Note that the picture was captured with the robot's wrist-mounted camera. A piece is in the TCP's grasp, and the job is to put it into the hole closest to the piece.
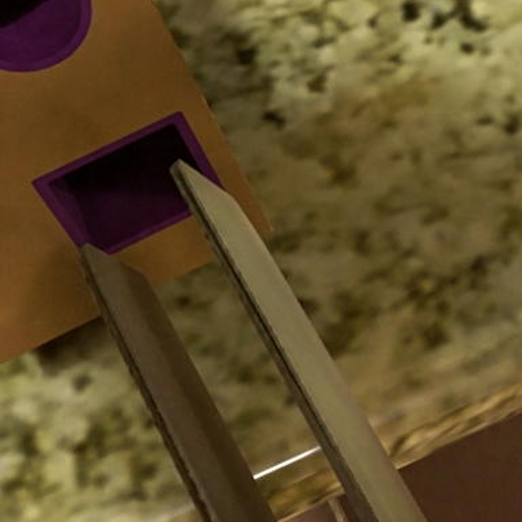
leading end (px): [156, 223]
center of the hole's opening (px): [134, 189]
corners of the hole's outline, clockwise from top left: [46, 182], [173, 122], [215, 196], [96, 254]
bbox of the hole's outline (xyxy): [46, 122, 215, 254]
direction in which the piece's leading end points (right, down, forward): [-0.50, -0.72, 0.48]
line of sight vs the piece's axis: 45°
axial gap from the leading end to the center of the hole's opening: 24.4 mm
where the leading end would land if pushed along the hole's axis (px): [123, 148]
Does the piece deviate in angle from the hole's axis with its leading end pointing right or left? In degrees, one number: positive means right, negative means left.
-4
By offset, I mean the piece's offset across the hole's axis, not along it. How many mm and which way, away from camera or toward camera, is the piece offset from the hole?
9.5 mm toward the camera.
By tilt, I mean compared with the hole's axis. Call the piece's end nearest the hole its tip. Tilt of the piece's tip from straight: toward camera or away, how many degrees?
Toward, 7°
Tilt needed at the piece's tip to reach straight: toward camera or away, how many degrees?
Away, 7°
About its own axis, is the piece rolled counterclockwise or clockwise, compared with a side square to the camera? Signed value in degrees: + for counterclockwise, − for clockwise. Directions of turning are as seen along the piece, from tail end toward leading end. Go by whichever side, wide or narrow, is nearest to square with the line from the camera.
23
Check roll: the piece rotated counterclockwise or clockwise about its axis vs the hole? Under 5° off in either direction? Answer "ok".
counterclockwise
